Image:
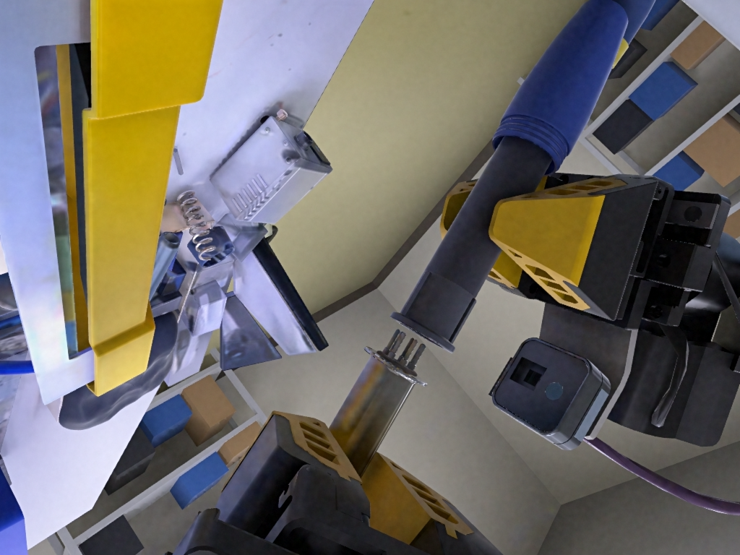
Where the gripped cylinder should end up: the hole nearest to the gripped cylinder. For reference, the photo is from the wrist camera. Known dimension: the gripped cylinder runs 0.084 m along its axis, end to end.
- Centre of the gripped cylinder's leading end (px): (412, 337)
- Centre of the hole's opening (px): (420, 334)
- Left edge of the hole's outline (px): (398, 321)
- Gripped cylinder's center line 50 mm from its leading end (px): (348, 446)
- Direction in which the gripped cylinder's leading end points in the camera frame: [0.51, -0.86, 0.07]
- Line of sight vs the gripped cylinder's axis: 90°
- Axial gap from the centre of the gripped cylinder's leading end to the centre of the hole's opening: 3 mm
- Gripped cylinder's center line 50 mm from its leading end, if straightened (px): (347, 447)
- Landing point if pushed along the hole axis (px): (415, 331)
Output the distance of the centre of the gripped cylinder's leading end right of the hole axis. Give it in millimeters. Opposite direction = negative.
-3
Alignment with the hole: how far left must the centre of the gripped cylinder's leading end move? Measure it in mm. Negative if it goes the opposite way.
-3
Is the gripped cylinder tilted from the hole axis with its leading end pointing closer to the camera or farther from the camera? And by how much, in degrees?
Closer, 1°
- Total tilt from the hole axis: 1°
